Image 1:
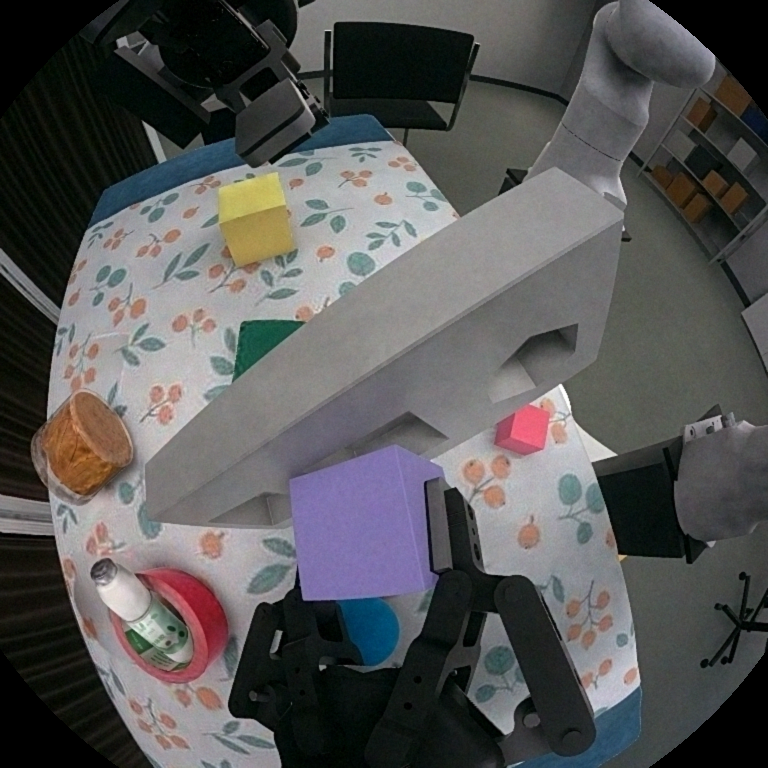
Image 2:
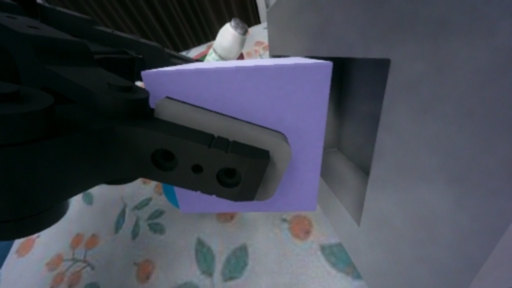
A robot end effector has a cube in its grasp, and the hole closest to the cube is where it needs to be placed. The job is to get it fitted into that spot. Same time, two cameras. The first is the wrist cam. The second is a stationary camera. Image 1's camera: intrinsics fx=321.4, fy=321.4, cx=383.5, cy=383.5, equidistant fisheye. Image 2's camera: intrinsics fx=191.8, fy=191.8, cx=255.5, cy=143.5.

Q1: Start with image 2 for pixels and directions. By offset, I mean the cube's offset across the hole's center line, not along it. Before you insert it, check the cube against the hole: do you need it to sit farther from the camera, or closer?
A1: Closer
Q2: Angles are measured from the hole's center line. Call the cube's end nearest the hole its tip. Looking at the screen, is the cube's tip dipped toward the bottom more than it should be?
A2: Yes
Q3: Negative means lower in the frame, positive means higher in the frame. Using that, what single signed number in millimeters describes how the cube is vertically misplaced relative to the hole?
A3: +3 mm
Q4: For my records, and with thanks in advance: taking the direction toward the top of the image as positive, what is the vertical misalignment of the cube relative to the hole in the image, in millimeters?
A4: +3 mm
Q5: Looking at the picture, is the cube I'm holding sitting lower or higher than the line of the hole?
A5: higher
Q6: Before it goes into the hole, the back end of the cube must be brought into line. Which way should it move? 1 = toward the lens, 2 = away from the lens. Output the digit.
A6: 1
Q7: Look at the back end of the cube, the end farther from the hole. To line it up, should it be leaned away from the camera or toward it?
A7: Toward it
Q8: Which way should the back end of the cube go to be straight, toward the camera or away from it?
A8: Toward the camera, by 7°.
